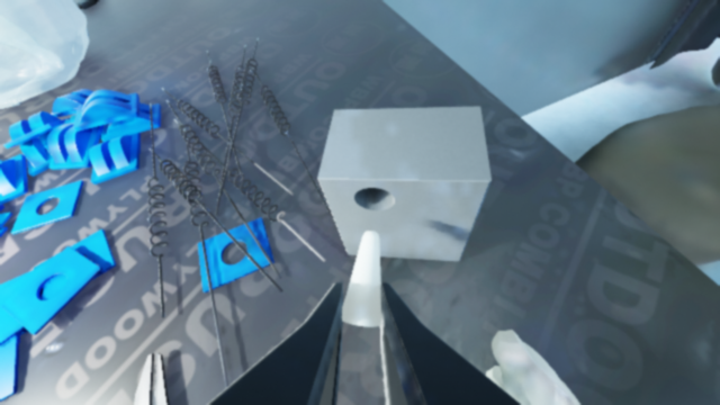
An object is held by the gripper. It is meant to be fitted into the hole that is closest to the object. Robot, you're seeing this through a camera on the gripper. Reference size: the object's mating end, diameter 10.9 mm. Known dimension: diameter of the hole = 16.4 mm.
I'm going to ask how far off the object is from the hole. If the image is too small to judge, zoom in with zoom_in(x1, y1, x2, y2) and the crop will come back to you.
zoom_in(240, 170, 460, 390)
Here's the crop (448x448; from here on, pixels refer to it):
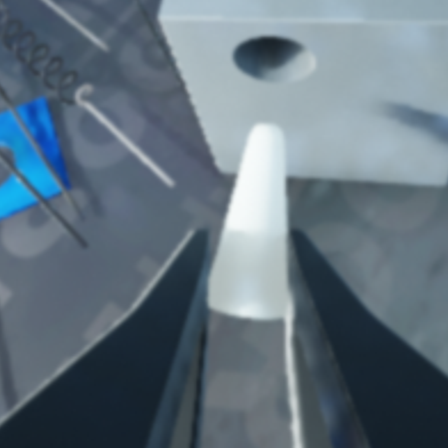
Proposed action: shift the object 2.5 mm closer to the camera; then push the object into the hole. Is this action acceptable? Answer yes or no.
No. Tilt the object's tail end 22° closer to the camera, pivoting on its leading end. Then make that move, and guide it straight in.
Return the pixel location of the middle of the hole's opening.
(274, 60)
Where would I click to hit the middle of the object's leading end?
(268, 124)
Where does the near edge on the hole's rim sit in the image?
(276, 36)
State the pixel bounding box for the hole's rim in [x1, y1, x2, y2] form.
[233, 36, 315, 82]
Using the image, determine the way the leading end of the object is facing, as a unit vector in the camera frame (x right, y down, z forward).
[0.13, -0.98, 0.18]
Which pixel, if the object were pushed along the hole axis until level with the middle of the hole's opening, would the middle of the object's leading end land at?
(274, 67)
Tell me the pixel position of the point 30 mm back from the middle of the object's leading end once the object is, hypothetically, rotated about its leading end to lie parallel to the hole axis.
(250, 287)
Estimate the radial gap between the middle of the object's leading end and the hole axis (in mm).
2.6 mm
